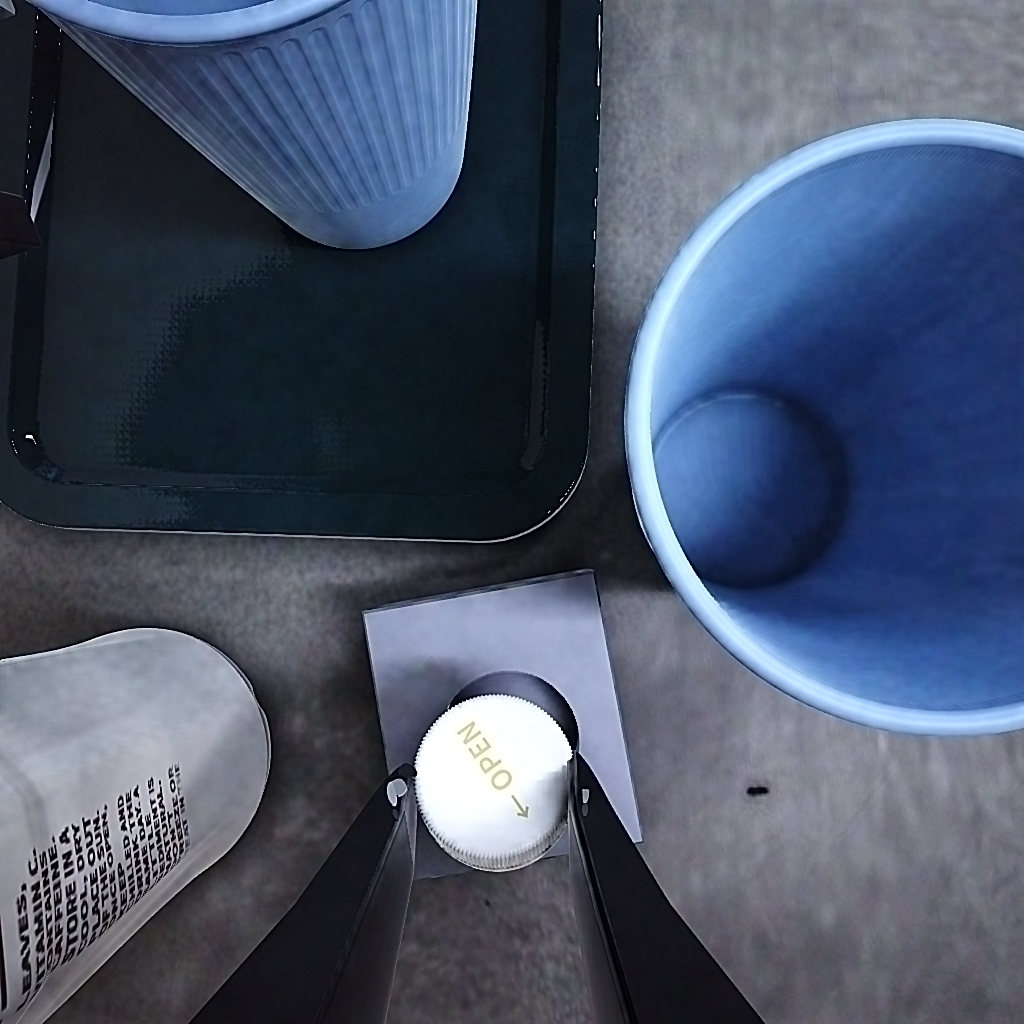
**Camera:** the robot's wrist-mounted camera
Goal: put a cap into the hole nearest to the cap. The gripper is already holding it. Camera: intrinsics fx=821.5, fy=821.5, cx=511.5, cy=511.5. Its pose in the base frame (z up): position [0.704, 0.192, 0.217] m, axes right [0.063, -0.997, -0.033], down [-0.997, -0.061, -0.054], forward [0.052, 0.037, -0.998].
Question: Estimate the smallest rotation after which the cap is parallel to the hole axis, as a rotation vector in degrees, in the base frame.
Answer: [3, -28, 0]

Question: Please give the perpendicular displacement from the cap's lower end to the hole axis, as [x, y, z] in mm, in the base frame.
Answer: [4.8, -1.0, 0.0]

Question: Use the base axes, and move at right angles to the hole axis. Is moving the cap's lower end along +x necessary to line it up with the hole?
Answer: yes

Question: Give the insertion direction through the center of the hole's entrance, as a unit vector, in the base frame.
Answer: [0.00, 0.00, -1.00]

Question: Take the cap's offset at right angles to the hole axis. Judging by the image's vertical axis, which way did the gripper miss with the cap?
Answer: Down

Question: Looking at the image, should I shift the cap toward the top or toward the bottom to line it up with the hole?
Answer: Shift it toward the top of the image.

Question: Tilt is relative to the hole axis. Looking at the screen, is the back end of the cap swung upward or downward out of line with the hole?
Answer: upward

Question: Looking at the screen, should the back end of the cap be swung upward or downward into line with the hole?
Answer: downward
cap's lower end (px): (498, 790)
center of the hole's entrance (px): (509, 741)
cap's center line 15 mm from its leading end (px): (493, 771)
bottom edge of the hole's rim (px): (509, 813)
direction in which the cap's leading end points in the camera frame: [0.05, 0.51, 0.86]

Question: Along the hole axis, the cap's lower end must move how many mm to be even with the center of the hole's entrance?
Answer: Can't tell exactly when looking along the axis: about 4 to 25 mm. A side view would settle it.
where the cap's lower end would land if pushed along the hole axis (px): (503, 762)
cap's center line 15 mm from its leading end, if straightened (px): (494, 813)
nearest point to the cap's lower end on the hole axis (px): (505, 766)
